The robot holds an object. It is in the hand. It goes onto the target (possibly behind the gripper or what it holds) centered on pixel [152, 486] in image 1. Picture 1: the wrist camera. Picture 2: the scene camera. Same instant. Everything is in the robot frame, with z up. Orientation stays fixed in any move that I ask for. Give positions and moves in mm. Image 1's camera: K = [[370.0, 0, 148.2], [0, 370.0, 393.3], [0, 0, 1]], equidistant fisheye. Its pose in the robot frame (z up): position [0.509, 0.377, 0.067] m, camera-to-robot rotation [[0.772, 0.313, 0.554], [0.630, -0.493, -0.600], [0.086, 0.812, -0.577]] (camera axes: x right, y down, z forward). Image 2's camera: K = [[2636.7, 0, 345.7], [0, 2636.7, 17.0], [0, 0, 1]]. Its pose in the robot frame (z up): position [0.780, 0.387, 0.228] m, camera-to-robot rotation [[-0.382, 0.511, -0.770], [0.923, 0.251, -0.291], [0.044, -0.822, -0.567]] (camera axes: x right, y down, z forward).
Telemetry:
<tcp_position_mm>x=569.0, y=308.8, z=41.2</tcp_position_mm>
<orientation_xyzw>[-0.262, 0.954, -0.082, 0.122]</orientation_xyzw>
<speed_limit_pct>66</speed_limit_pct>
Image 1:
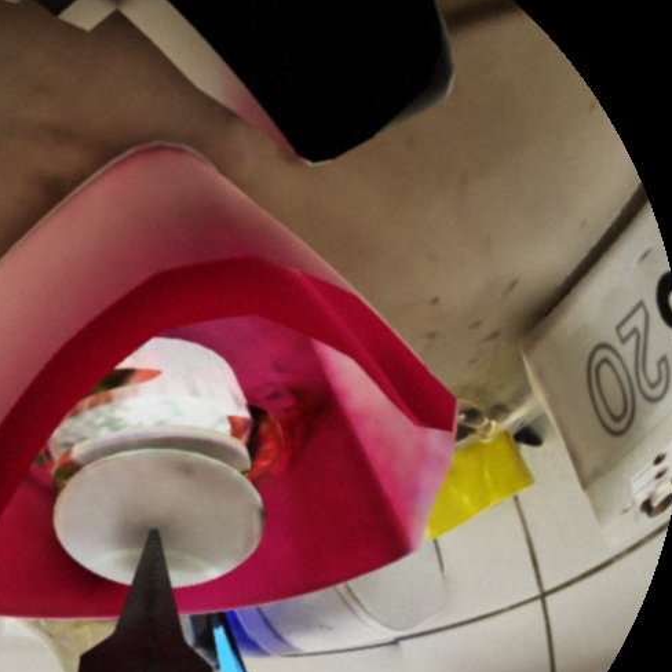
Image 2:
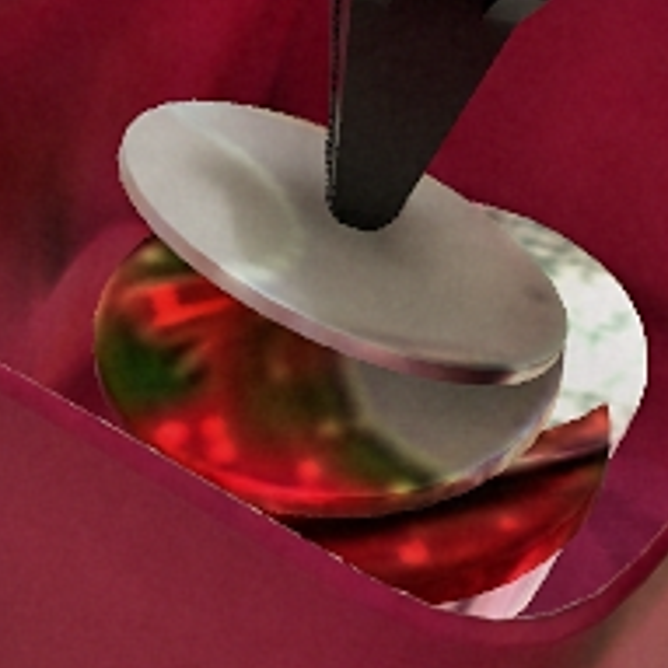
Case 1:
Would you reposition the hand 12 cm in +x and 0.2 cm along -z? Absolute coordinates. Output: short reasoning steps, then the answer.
Now at x=569.0, y=308.8, z=41.2
Move by x=120.0, y=0.0, z=-2.0
x: 569.0 + 120.0 = 689.0
y: 308.8 + 0.0 = 308.8
z: 41.2 - 2.0 = 39.2
Answer: x=689.0, y=308.8, z=39.2

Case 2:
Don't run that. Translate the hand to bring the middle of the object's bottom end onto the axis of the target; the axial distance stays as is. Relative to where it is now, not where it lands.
x=0.0, y=-0.9, z=0.0

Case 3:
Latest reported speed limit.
66%
